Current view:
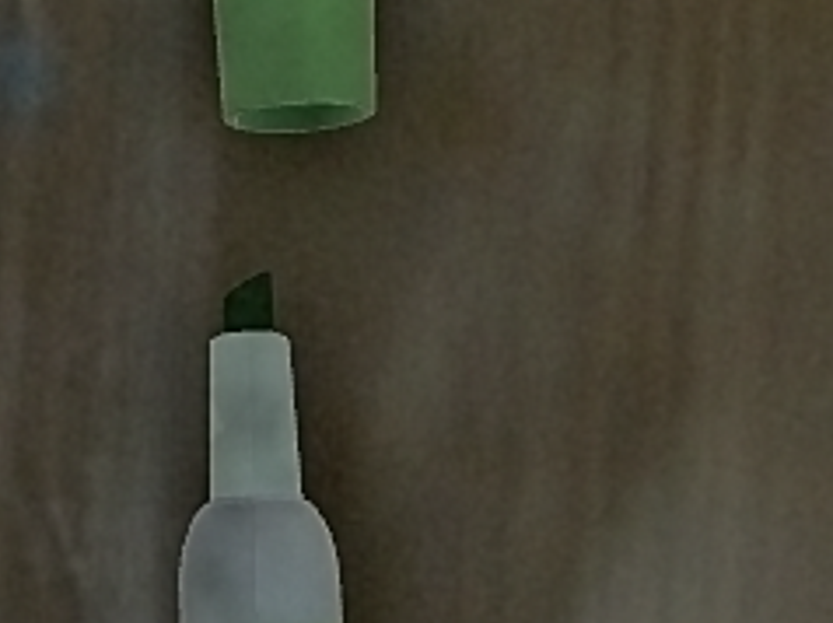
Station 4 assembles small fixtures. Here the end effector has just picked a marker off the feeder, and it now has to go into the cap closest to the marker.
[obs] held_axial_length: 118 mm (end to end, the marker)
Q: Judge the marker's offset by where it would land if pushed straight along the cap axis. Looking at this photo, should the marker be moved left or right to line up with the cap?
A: It should be moved right.
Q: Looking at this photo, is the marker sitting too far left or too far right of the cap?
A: It's sitting too far left.
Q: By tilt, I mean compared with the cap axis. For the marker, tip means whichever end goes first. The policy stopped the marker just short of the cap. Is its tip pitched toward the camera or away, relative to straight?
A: Its tip is pitched away from the camera.
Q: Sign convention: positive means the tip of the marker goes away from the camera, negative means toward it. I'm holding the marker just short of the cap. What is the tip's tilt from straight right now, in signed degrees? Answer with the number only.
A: 5
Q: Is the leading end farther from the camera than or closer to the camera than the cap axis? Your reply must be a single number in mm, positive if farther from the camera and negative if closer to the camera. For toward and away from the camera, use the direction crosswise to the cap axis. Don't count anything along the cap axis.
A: -2.4
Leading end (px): (255, 271)
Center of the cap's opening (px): (299, 117)
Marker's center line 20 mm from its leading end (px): (263, 468)
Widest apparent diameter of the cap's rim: 131 px
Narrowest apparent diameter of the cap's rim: 27 px
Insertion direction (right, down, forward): [-0.05, -1.00, -0.02]
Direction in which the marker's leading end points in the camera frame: [-0.04, -1.00, 0.06]
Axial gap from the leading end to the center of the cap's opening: 15.8 mm
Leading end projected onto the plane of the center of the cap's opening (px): (246, 115)
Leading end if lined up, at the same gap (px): (307, 270)
